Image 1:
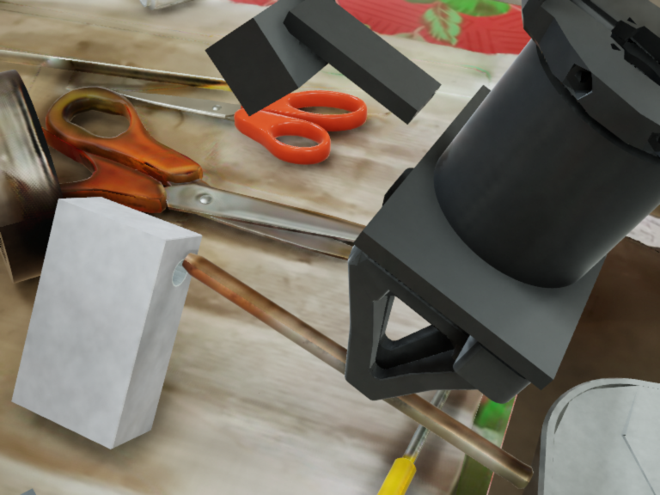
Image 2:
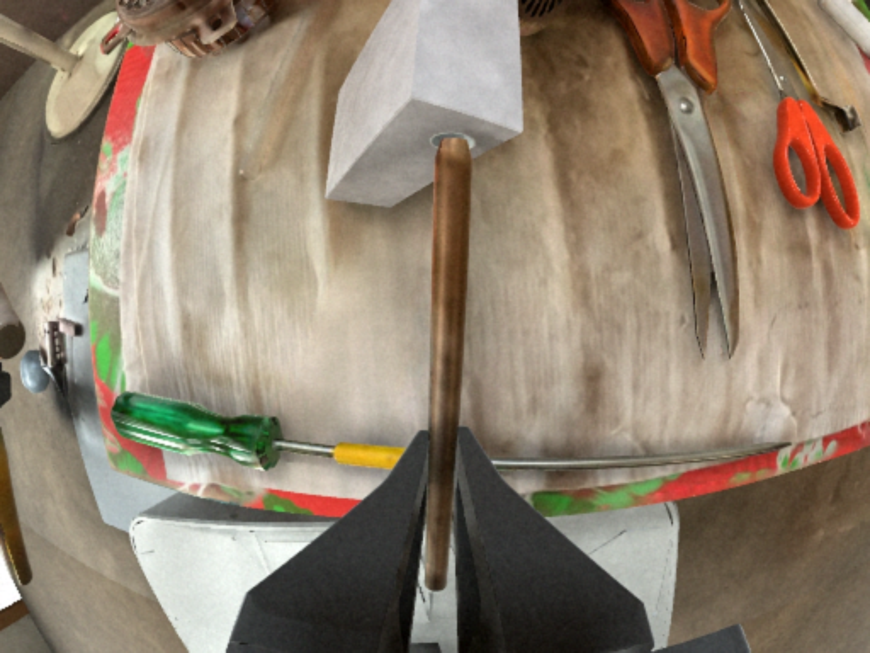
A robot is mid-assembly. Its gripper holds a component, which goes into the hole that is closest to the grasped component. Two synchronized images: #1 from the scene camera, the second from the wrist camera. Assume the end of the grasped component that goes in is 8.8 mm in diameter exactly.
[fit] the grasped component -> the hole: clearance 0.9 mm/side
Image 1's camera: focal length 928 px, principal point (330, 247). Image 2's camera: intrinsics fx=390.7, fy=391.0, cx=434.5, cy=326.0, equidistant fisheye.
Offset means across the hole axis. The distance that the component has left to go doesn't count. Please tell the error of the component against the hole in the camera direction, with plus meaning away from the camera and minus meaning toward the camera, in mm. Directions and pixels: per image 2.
-7.8 mm

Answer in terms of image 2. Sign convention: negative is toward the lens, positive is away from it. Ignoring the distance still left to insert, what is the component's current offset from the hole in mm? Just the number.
-7.8

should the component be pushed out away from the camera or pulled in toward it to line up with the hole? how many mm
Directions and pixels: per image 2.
pushed out away from the camera, 7.8 mm

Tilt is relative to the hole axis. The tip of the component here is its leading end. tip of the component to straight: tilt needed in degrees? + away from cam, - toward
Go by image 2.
+17°
